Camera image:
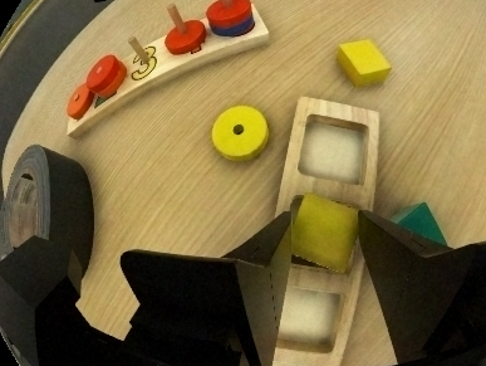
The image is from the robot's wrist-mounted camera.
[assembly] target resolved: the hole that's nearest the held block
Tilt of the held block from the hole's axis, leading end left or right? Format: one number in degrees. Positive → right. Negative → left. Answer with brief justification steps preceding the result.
Leading end at [322, 234]
10 mm back along its center line: [325, 231]
If it were straight, that would be at [325, 234]
The difference has a component of 0.5 px left
At about 2.05 px/mm, that's 0.5 / 2.05 = 0.2 mm
Its rear end leans asin(0.2 / 10) = 1° that way, so its leading end points right
Final answer: +1
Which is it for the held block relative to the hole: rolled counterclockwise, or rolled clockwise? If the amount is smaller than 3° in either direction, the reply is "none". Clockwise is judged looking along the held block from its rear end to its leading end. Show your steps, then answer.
Across its leading end, its midline runs from [294, 223] to [350, 244]
Matched to the hole, that would run from [293, 228] to [352, 238]
So it's rolled about 12° clockwise
Final answer: clockwise
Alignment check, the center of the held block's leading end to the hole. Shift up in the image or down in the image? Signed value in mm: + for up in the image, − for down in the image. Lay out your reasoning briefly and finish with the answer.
Leading end at [322, 234], hole at [322, 235]
Gap along the axis ≈ 3.6 mm
Pushed straight in, it lands at [322, 233]
Its miss has a component of 1.3 px up in the image
Scale that way ≈ 1.84 px/mm
Offset = 1.3 / 1.84 = 0.7 mm
Final answer: -0.7
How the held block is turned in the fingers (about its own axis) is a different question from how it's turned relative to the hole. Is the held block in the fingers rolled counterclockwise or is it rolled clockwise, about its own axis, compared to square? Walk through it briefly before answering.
Across its leading end, its midline runs from [294, 223] to [350, 244]
Square in the fingers, that would run from [292, 234] to [352, 232]
So it's rolled about 22° clockwise
Final answer: clockwise
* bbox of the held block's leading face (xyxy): [283, 196, 359, 272]
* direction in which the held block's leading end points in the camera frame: [0.03, 0.33, 0.94]
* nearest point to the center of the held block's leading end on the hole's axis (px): [322, 235]
